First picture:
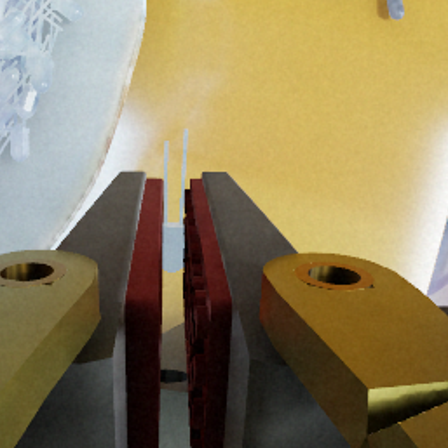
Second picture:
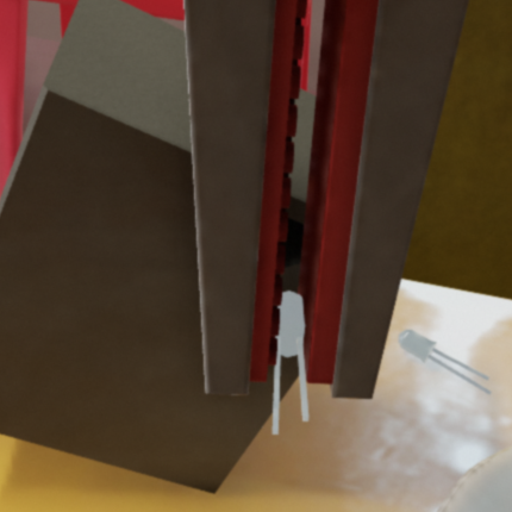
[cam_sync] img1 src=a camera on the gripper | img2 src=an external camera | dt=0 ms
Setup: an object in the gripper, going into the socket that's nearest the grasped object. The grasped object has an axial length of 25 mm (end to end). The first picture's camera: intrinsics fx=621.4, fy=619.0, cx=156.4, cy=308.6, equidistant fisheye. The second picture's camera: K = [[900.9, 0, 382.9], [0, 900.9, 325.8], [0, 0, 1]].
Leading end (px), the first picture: [171, 272]
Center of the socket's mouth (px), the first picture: [166, 375]
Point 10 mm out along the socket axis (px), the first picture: [167, 325]
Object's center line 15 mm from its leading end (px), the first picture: [174, 187]
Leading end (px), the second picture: [288, 299]
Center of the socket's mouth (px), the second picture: [285, 243]
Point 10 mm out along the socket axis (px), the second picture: [286, 284]
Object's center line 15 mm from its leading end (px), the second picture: [289, 371]
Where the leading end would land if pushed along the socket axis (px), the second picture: [286, 207]
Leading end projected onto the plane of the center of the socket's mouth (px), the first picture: [168, 386]

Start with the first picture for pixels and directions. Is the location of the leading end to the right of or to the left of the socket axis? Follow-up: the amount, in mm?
0.4 mm right

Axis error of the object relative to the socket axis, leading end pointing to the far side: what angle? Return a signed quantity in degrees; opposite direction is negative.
5

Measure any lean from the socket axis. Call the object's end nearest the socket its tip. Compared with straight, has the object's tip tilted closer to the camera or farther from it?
Farther from the camera.

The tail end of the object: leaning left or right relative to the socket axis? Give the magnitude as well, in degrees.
1 degree right

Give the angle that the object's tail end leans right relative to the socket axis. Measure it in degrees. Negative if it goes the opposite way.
1

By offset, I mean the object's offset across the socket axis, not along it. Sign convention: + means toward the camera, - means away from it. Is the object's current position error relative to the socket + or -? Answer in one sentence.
The error is +.
